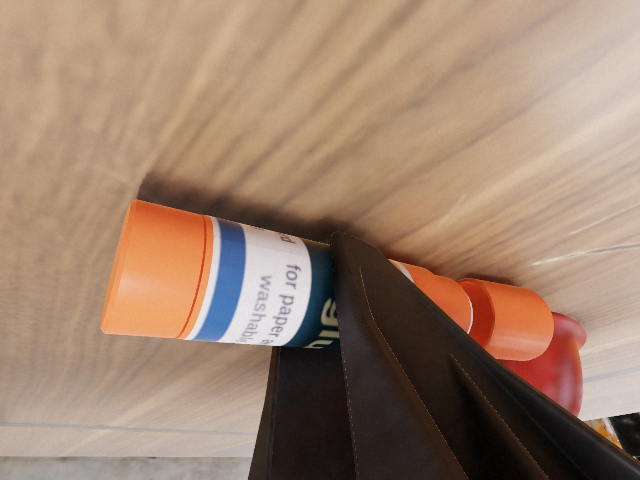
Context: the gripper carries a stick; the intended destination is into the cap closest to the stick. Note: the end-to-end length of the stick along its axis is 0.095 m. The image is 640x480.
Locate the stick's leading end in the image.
(446, 314)
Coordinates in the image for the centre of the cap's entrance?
(464, 316)
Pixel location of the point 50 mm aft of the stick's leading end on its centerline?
(315, 294)
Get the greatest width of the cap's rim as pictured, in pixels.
71 px
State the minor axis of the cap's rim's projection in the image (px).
51 px
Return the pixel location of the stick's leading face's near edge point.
(475, 318)
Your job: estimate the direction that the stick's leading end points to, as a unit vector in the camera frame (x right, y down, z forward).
[0.84, 0.21, 0.50]
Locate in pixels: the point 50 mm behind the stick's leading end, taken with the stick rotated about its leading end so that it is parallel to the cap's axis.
(299, 295)
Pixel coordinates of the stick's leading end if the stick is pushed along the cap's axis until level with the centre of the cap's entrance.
(470, 317)
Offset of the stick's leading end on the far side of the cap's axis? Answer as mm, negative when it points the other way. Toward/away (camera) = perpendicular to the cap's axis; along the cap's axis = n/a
-2.7
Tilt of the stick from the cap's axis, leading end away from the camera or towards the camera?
Away
